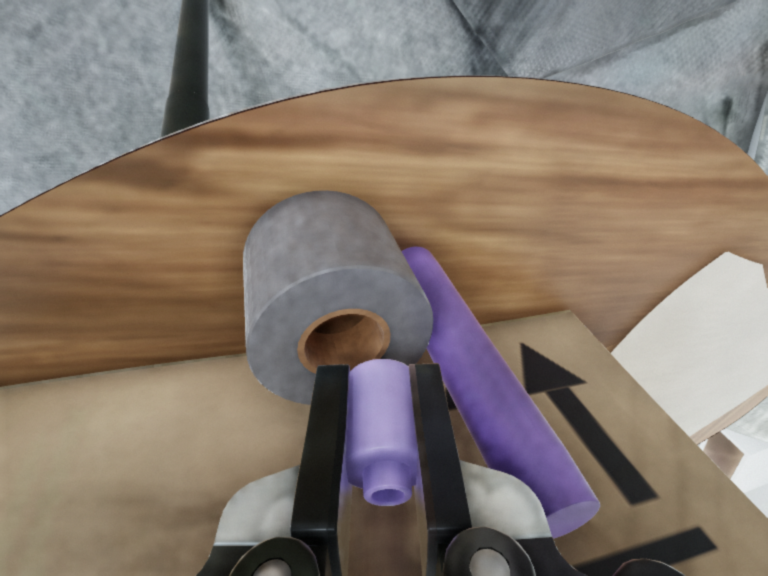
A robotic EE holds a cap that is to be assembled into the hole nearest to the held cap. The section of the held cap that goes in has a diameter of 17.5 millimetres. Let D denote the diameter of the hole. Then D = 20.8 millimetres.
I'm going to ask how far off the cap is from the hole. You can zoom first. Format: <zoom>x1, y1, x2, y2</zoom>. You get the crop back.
<zoom>230, 260, 540, 570</zoom>
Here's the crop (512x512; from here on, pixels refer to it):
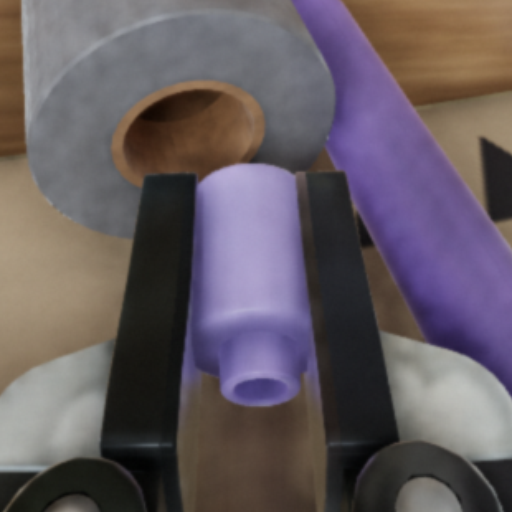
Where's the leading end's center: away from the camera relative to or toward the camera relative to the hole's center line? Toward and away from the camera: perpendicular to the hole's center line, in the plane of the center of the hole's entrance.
toward
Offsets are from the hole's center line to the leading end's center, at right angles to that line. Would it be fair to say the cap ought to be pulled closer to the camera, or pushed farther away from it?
pushed
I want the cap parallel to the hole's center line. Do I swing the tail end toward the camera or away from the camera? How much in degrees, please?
toward, 1°
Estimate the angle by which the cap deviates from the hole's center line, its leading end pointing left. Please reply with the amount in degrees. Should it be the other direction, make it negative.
-14
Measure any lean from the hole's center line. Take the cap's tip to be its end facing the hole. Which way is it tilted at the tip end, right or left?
right
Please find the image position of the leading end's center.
[250, 197]
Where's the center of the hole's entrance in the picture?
[190, 140]
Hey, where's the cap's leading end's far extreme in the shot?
[259, 230]
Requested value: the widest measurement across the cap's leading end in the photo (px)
116 px
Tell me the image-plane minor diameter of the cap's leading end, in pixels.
70 px
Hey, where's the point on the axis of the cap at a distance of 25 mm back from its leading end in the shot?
[256, 383]
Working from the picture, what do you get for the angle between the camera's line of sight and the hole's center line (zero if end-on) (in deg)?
46°
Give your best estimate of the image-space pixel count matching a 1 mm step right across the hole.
6.5
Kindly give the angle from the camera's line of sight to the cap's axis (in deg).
54°
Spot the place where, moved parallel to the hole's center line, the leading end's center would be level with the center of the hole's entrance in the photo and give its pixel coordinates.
[222, 117]
